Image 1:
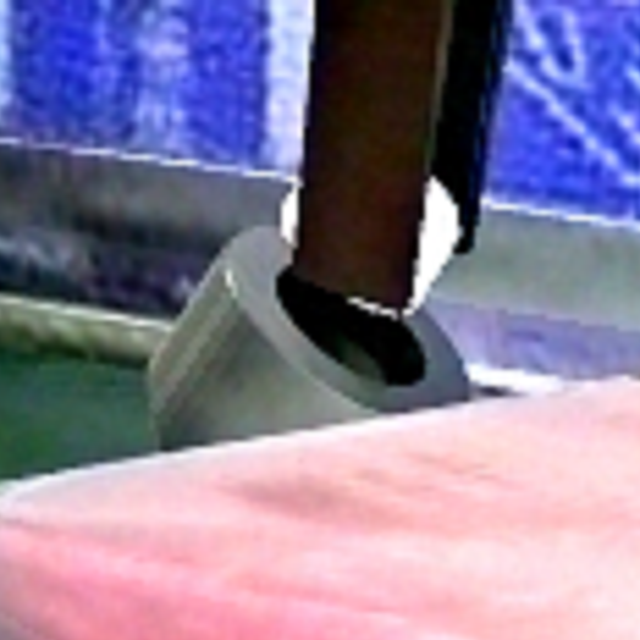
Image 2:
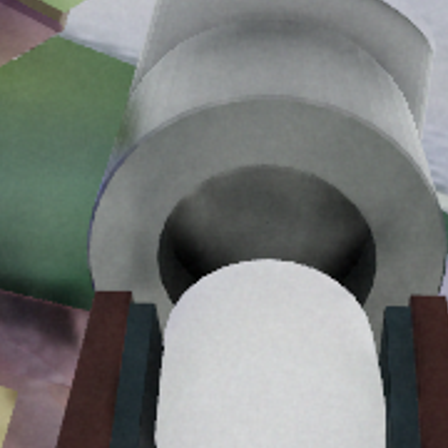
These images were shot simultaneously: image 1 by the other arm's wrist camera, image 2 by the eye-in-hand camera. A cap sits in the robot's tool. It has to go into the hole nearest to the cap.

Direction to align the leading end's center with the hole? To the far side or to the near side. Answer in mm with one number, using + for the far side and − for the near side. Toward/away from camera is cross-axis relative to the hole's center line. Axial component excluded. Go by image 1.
-1
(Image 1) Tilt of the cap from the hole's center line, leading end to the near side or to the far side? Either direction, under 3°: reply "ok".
ok
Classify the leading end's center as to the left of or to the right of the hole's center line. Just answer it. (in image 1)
Left
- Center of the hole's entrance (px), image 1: x=352, y=325
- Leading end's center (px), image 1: x=350, y=257
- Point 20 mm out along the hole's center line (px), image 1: x=405, y=248
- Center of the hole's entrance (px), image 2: x=267, y=262
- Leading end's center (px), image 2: x=268, y=351
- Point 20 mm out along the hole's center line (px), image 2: x=266, y=349
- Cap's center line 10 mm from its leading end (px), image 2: x=266, y=398
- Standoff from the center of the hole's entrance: 11 mm
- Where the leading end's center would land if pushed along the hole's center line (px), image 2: x=268, y=303
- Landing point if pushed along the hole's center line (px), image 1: x=321, y=300
